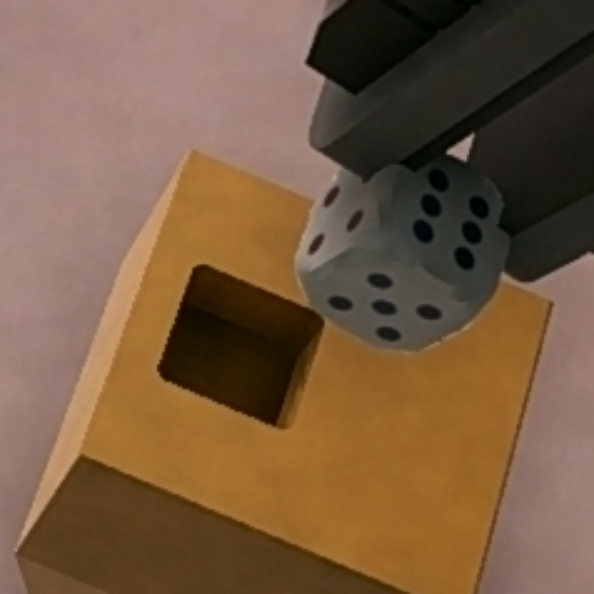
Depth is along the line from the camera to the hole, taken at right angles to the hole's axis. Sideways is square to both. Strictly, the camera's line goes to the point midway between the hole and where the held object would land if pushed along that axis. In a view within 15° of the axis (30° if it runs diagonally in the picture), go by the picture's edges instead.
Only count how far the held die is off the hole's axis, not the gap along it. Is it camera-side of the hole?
Yes.
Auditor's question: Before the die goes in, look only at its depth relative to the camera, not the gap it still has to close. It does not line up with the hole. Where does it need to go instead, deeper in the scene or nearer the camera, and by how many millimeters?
Deeper in the scene, 3.9 mm
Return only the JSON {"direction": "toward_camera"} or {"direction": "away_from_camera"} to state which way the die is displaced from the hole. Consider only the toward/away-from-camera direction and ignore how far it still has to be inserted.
{"direction": "toward_camera"}
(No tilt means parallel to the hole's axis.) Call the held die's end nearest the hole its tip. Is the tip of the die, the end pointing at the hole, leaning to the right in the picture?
No
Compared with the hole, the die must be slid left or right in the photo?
Left
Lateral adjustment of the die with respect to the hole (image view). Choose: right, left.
Left
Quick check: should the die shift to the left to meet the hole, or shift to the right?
It should shift to the left.
